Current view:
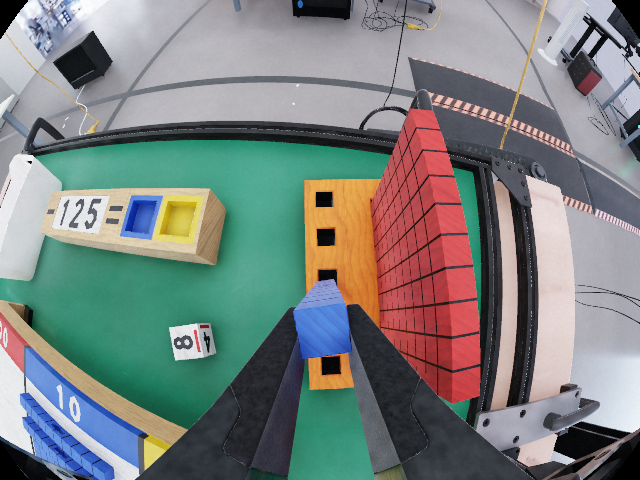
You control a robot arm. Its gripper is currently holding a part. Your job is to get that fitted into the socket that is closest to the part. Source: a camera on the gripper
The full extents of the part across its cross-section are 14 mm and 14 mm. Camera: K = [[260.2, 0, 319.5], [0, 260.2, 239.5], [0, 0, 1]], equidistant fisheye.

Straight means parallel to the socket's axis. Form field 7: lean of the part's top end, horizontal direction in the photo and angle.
Left, 2°
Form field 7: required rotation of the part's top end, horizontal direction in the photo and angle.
Right, 2°
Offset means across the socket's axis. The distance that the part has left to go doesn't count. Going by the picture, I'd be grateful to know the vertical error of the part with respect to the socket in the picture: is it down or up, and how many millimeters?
Down, 9 mm
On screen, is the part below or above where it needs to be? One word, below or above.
below
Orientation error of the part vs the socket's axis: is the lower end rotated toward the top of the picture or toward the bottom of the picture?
Up
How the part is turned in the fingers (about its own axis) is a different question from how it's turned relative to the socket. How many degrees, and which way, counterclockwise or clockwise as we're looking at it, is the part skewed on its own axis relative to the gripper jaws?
6 degrees counterclockwise
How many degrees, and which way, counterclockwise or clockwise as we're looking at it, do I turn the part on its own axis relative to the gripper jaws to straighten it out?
6 degrees clockwise
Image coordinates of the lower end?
(326, 288)
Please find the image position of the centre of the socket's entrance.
(327, 278)
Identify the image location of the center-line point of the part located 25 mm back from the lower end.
(326, 291)
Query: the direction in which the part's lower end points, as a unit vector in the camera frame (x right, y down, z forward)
[0.03, 0.10, 0.99]
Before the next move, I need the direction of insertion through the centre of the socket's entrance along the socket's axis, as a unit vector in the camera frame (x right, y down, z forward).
[0.00, 0.28, 0.96]
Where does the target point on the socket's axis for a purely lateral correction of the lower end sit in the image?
(328, 277)
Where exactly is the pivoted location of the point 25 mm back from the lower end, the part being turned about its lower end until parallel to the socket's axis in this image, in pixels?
(327, 285)
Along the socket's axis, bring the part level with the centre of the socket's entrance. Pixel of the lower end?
(326, 289)
